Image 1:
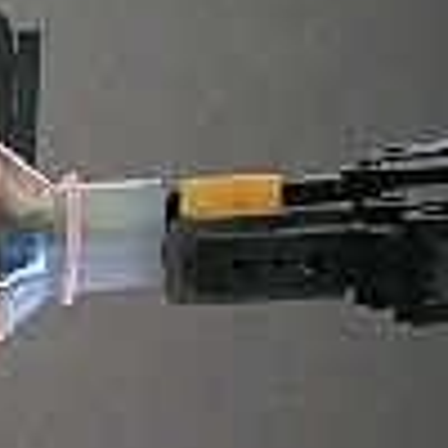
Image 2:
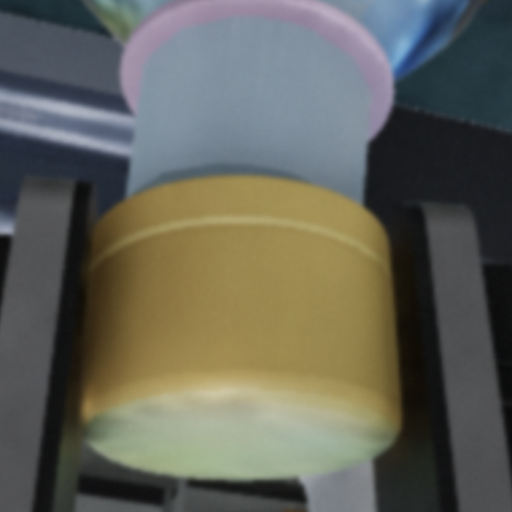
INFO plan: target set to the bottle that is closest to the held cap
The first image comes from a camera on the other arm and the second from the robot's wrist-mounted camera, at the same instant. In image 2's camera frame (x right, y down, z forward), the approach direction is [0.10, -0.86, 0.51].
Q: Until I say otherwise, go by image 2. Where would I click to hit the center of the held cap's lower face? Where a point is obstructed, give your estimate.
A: (239, 252)
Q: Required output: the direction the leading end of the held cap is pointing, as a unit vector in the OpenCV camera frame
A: [0.00, -0.87, 0.48]
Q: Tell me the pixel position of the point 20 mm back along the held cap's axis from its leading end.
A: (238, 433)
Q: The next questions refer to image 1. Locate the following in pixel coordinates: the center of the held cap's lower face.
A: (177, 243)
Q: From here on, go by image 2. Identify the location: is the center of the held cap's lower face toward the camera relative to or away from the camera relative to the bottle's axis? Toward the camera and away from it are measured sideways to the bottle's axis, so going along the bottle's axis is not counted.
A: Toward
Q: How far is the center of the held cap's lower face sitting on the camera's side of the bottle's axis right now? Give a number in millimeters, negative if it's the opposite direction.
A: 3
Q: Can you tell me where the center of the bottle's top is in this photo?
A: (241, 231)
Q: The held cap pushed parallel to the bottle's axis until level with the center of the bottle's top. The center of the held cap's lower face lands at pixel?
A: (243, 215)
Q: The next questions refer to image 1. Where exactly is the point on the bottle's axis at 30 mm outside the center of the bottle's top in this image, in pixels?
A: (296, 222)
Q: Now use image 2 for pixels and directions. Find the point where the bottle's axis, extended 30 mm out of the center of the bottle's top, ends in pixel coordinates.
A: (210, 495)
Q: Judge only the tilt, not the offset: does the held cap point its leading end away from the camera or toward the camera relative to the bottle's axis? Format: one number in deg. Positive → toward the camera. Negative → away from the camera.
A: 1
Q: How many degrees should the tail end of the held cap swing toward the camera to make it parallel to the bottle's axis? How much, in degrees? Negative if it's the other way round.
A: 1
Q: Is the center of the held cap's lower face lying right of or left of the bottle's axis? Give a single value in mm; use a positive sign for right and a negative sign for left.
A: 0
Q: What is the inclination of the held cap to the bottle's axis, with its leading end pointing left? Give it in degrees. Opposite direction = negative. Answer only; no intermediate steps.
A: 6
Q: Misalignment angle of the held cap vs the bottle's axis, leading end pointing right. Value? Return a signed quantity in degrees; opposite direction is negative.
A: -6
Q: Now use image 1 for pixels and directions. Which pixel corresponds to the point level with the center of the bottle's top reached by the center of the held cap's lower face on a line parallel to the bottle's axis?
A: (156, 244)
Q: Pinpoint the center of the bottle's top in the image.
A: (157, 231)
